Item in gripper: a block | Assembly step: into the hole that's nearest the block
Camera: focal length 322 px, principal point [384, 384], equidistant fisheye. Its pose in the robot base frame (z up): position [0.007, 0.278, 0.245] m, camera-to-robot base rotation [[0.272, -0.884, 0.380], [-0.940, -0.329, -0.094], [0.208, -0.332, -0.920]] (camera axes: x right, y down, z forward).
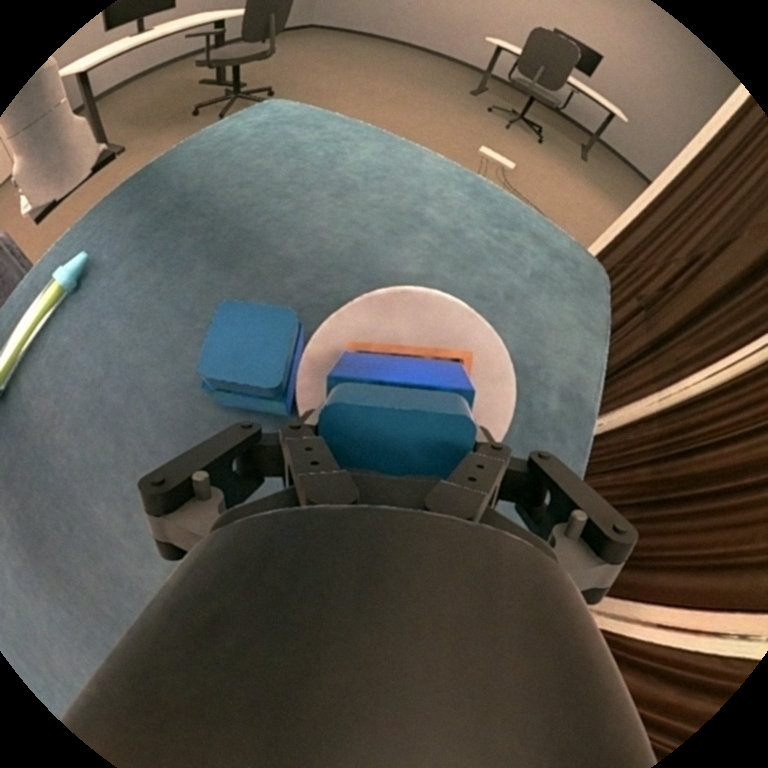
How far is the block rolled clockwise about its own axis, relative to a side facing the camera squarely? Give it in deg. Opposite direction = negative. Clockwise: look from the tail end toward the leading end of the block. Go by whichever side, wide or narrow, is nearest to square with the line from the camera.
1
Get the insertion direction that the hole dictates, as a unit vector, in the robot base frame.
[0.70, -0.04, -0.72]
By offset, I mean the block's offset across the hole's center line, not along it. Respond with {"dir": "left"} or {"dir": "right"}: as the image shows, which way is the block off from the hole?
{"dir": "left"}
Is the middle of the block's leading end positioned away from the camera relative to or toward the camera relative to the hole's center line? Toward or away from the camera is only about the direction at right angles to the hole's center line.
toward
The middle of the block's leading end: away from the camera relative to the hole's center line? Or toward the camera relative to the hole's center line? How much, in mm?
toward, 4.5 mm
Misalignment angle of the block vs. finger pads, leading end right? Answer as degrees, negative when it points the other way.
0
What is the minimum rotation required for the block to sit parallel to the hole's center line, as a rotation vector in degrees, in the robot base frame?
[0, 0, 0]
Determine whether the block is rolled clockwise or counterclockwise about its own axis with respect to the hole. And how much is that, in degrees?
clockwise, 1°
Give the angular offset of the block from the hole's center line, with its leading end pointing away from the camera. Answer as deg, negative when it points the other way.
0
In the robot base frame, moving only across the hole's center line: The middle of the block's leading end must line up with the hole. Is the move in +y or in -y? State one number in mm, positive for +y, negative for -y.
-5.5
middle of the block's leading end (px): [397, 411]
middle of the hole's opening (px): [405, 404]
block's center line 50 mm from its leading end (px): [393, 463]
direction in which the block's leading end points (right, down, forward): [0.07, -0.36, 0.93]
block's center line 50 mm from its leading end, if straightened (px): [392, 464]
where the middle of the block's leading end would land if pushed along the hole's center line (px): [398, 397]
